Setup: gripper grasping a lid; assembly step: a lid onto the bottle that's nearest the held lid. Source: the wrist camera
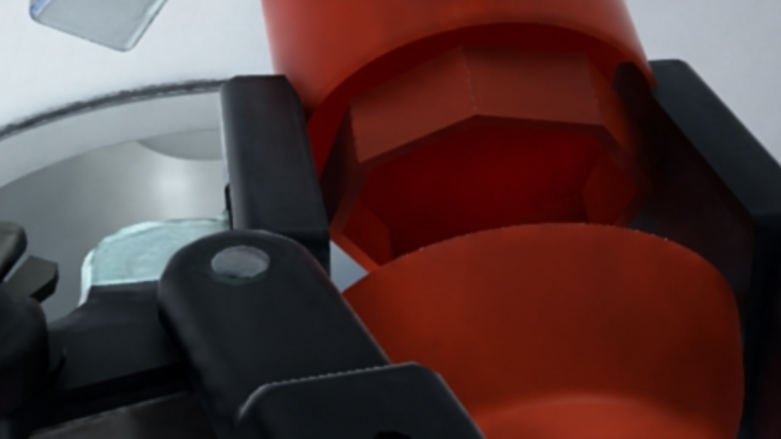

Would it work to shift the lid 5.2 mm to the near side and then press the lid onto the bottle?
No. That move goes the wrong way. Move the lid 5.2 mm to the far side. Then push it straight on.
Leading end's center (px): (514, 344)
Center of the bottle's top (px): (489, 211)
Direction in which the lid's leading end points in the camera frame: [-0.01, -0.75, 0.66]
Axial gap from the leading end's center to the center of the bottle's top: 16.6 mm
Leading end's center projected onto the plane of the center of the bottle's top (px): (481, 180)
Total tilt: 0.9°
